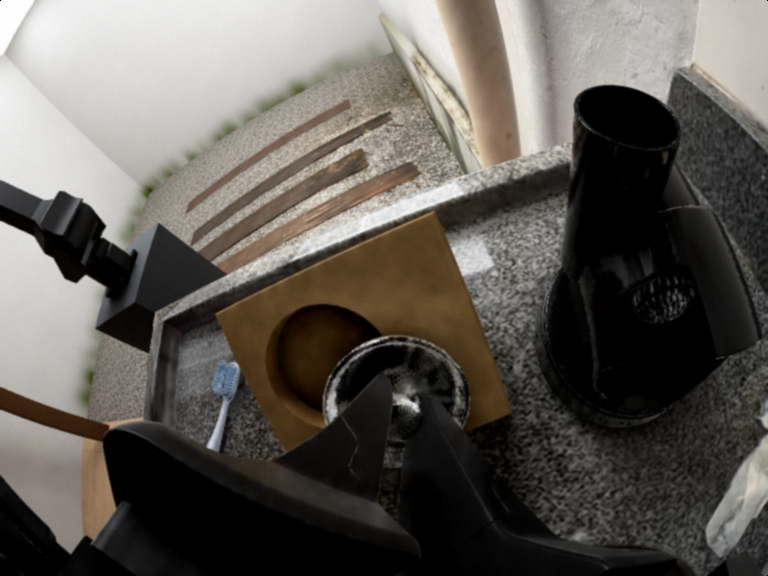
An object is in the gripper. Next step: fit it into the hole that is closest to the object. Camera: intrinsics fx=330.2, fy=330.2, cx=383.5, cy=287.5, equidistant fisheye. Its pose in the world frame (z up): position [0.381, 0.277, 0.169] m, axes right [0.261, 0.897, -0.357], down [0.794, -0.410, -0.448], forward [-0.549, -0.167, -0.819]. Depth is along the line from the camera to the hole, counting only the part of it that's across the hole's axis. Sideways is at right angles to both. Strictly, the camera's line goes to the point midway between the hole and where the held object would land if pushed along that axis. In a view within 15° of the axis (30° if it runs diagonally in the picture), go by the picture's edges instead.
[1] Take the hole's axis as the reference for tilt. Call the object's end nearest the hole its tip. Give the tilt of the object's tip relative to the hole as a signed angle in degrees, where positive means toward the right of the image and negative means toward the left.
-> -8°
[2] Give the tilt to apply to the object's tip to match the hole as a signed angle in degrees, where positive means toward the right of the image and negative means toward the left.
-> +8°
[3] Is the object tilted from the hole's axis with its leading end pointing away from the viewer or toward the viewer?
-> Away
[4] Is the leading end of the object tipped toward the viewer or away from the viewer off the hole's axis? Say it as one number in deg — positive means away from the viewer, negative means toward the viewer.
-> 5
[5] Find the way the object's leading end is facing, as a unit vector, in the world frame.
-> [-0.64, -0.16, -0.75]
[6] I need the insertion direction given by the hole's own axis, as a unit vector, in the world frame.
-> [-0.61, 0.00, -0.79]
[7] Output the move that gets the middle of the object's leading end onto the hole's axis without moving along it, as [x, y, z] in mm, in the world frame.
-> [-12.3, -19.1, 9.4]
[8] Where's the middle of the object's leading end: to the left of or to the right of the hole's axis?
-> Right
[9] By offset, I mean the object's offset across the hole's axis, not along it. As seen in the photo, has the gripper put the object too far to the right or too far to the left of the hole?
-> It has put it too far to the right.
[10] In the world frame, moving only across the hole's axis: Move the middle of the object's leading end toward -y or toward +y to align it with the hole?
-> -y
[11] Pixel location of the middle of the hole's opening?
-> (326, 371)
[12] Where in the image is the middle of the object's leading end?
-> (395, 398)
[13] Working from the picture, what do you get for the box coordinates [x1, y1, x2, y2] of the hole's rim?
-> [265, 304, 395, 429]
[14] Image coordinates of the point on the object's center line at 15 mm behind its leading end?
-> (400, 420)
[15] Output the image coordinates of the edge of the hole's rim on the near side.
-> (353, 311)
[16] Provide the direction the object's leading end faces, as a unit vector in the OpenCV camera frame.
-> [-0.04, -0.10, 0.99]
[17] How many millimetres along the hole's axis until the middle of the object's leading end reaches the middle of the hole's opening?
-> 4.9 mm
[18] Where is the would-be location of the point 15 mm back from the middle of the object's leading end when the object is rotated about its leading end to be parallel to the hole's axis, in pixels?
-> (390, 421)
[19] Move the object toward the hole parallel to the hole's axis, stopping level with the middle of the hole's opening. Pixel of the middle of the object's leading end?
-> (397, 391)
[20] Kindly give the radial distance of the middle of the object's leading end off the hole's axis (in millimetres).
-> 24.6 mm
